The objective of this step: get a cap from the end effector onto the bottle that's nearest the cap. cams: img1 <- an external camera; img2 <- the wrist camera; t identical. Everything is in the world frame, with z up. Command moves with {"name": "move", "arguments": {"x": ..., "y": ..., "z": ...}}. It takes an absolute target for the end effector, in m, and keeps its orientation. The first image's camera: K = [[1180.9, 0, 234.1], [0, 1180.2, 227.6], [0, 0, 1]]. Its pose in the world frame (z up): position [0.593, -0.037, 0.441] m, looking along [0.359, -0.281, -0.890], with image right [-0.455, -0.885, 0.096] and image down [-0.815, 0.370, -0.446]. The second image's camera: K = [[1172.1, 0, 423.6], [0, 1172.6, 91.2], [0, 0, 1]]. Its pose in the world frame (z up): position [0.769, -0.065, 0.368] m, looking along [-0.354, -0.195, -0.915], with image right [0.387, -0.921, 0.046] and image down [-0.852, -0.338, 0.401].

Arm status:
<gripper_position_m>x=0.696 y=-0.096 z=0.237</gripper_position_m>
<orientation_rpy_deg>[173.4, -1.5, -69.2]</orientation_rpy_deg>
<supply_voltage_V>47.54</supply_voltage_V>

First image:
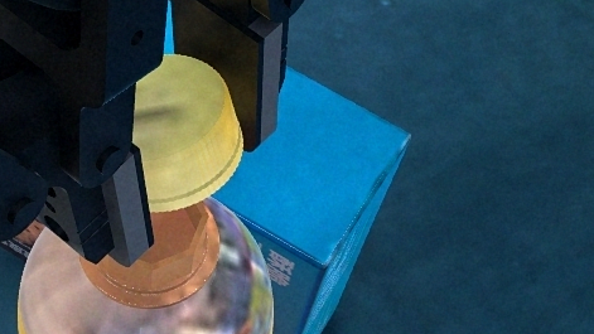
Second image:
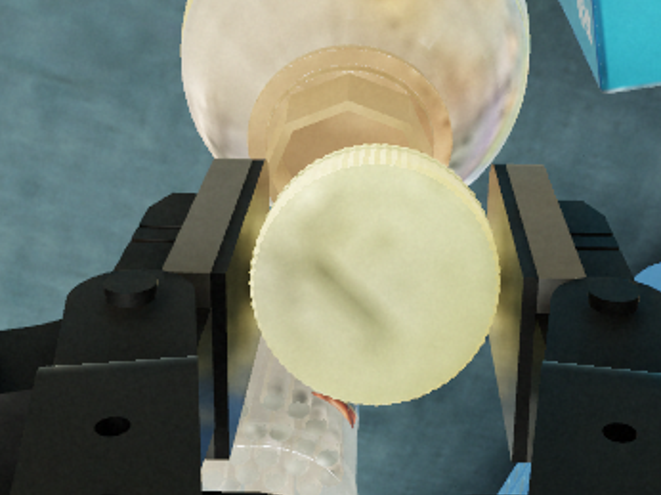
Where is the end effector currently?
x=0.696 y=-0.096 z=0.237
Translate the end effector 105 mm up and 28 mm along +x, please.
{"name": "move", "arguments": {"x": 0.724, "y": -0.096, "z": 0.342}}
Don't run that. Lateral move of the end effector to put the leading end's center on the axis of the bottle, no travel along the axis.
{"name": "move", "arguments": {"x": 0.695, "y": -0.092, "z": 0.237}}
